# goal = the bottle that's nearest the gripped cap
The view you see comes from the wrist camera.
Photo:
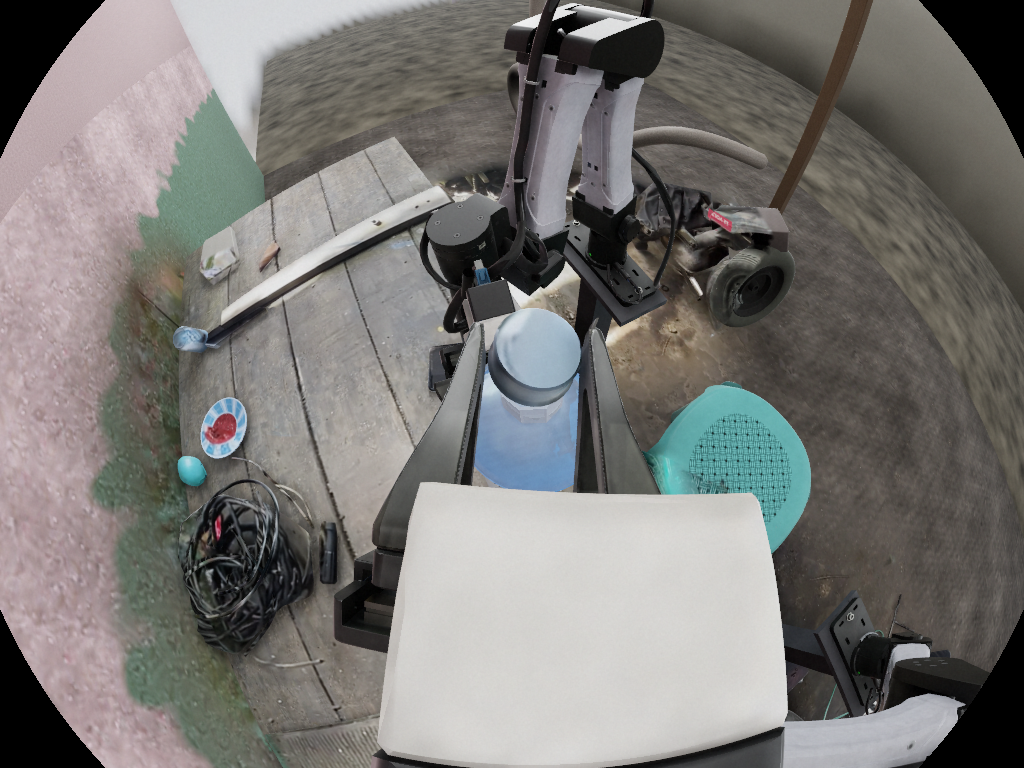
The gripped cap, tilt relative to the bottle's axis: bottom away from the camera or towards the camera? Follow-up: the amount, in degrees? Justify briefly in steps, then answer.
Bottom at [531, 364]
20 mm back along its center line: [542, 346]
If it were straight, that would be at [529, 337]
The difference has a component of 8.6 px towards the camera
At about 2.55 px/mm, that's 8.6 / 2.55 = 3.4 mm
Its upper end leans asin(3.4 / 20) = 10° that way, so its bottom points away from the camera
=> Away, 10°
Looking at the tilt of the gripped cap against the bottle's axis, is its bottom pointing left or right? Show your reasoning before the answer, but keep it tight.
Bottom at [531, 364]
20 mm back along its center line: [542, 346]
If it were straight, that would be at [529, 337]
The difference has a component of 12.1 px right
At about 2.97 px/mm, that's 12.1 / 2.97 = 4.1 mm
Its upper end leans asin(4.1 / 20) = 12° that way, so its bottom points left
=> Left
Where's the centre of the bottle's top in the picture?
[531, 379]
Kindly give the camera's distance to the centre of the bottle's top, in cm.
16.0 cm
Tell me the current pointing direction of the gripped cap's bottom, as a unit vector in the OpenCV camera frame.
[-0.14, 0.26, 0.96]
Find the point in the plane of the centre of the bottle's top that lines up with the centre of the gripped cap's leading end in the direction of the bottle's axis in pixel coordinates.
[532, 379]
